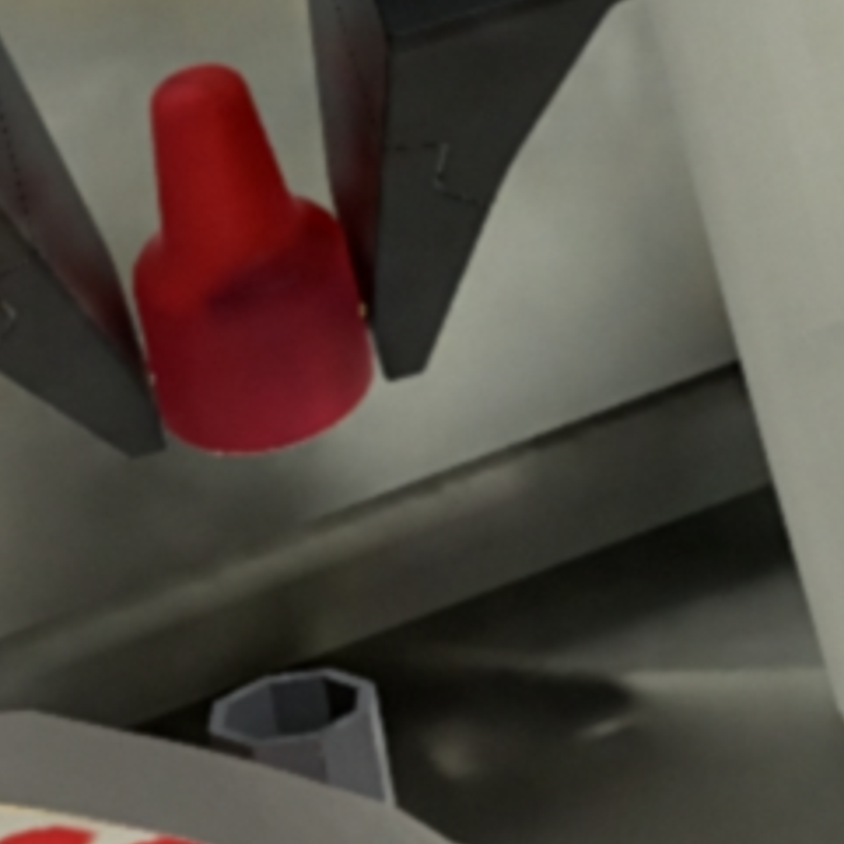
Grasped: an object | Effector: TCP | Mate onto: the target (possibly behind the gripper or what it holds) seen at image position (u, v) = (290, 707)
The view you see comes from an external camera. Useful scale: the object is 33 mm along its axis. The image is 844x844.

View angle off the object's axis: 61°
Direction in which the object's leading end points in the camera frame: [0.26, 0.79, 0.56]
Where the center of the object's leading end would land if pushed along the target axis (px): [330, 731]

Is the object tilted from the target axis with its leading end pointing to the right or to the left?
Right

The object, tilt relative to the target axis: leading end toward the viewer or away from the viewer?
Away

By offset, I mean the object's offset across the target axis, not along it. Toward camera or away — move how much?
7.1 mm away from the camera.

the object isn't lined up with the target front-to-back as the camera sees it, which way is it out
forward, toward the camera
